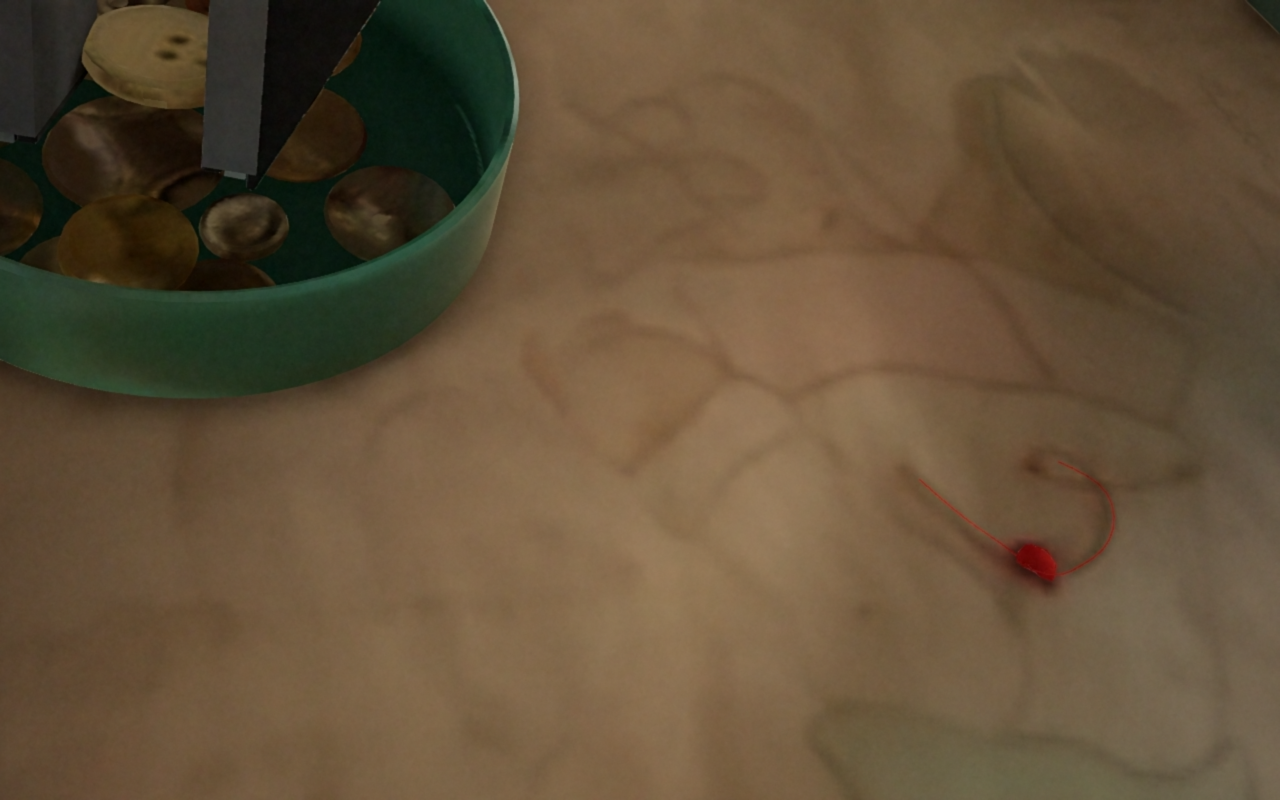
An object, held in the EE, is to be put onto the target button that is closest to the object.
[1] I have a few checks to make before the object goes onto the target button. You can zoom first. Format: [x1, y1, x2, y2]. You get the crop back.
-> [0, 0, 420, 420]
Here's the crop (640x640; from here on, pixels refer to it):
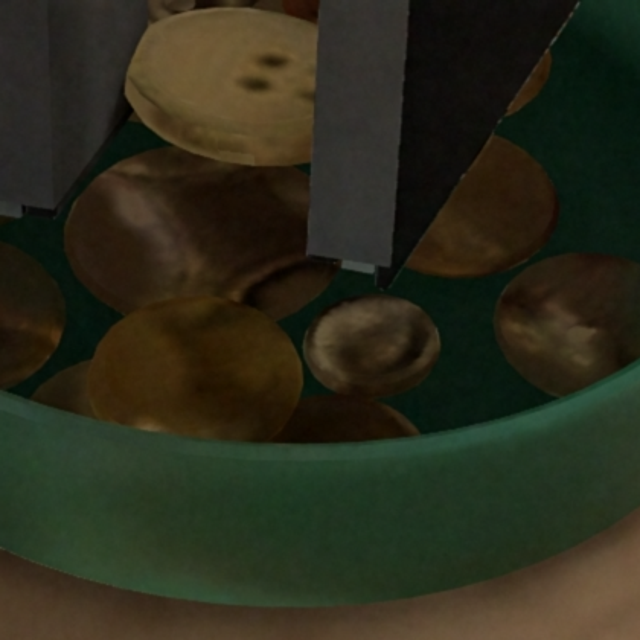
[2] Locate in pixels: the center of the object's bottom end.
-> (253, 107)
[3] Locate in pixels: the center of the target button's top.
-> (206, 225)
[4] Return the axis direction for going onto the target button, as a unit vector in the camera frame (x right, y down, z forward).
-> [-0.23, 0.59, 0.77]
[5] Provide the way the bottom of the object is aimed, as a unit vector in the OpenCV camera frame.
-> [-0.23, 0.67, 0.71]
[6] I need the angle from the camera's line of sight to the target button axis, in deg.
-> 47°
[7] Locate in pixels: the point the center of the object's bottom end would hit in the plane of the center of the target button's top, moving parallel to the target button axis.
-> (259, 196)
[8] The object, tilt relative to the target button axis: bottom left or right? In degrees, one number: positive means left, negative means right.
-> 2
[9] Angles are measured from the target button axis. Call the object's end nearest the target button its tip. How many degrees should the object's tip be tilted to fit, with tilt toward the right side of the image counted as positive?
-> 2°
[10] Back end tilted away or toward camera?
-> away
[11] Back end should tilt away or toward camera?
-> toward
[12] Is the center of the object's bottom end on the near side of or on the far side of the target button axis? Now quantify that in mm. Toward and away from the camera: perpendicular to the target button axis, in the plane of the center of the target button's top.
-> Far side, 3.7 mm
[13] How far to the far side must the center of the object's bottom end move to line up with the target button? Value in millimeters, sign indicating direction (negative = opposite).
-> -3.7
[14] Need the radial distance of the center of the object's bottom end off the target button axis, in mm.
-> 5.8 mm
